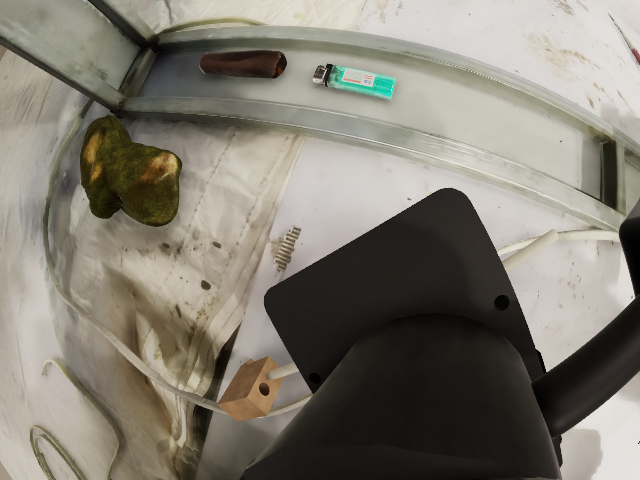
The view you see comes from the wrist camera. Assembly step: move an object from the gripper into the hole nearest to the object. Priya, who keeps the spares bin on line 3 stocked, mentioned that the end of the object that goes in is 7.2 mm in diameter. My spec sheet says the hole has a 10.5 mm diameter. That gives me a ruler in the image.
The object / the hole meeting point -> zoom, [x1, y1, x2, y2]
[220, 320, 320, 420]
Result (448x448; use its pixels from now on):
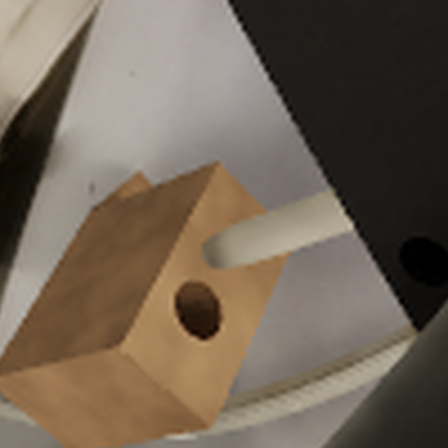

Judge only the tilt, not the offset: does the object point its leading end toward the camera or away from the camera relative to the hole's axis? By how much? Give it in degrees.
toward, 5°

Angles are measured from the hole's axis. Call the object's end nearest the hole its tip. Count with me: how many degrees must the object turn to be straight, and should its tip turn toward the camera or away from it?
5 degrees, away from the camera.

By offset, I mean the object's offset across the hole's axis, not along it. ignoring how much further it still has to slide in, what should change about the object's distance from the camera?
make it closer

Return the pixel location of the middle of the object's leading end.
[206, 256]

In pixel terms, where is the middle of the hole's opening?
[198, 310]

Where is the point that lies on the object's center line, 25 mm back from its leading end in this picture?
[322, 216]

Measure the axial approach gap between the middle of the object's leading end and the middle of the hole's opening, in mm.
0.9 mm

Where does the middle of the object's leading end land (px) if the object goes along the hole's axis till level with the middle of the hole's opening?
[203, 257]

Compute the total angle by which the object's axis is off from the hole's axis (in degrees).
5°
